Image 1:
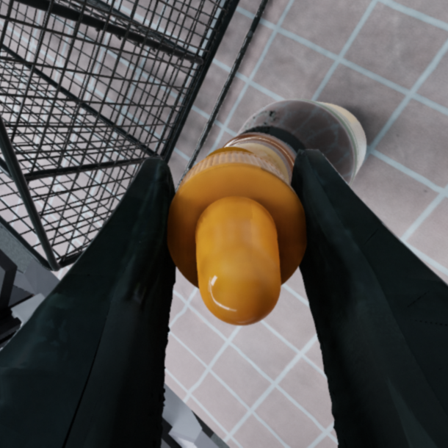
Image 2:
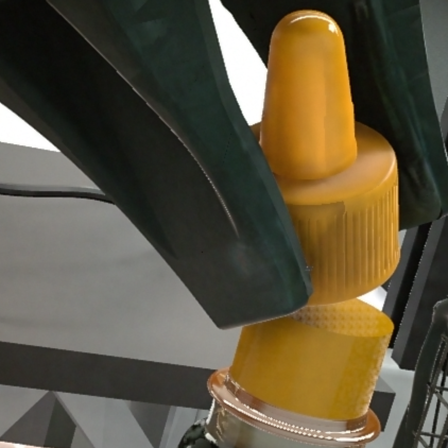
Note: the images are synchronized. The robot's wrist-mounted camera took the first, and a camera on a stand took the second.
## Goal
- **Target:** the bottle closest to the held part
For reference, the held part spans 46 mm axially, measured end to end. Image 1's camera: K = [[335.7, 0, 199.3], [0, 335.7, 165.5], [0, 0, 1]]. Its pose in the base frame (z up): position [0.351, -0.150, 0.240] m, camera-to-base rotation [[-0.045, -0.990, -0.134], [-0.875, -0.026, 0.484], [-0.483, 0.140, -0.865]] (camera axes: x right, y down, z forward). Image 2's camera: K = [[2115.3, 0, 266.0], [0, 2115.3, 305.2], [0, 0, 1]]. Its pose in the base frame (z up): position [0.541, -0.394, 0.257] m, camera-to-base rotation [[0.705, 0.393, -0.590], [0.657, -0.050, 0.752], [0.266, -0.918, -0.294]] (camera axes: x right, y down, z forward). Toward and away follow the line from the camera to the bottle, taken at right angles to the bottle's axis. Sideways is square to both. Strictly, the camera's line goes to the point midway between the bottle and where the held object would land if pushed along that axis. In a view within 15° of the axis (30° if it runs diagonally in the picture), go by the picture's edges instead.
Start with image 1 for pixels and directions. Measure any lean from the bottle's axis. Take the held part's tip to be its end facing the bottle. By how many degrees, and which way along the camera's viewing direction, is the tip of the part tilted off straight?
21.2° away from the camera
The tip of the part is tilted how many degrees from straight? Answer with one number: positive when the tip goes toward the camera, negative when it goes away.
-21.2°
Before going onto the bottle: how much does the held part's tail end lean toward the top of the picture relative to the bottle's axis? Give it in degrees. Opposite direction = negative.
-11.4
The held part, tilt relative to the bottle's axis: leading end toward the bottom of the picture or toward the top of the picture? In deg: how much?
Up, 11.4°
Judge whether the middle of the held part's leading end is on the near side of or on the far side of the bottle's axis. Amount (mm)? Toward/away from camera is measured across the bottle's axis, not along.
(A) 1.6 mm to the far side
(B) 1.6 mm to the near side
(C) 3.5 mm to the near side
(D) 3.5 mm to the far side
B
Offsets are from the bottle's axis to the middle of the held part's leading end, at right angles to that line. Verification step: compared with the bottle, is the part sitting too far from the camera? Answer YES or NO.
NO
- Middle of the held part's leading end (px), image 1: [233, 210]
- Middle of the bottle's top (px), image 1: [232, 190]
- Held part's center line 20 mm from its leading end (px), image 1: [235, 235]
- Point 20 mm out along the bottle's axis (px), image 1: [199, 206]
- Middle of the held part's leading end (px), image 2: [307, 254]
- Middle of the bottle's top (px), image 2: [323, 307]
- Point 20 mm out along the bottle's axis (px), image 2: [355, 199]
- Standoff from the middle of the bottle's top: 8.6 mm
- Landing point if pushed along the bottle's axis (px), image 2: [294, 300]
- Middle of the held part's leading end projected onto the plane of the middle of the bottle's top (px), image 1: [245, 203]
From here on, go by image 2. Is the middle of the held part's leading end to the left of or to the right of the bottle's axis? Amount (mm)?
Left, 5.2 mm
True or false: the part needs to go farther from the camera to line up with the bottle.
True
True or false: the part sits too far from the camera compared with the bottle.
False
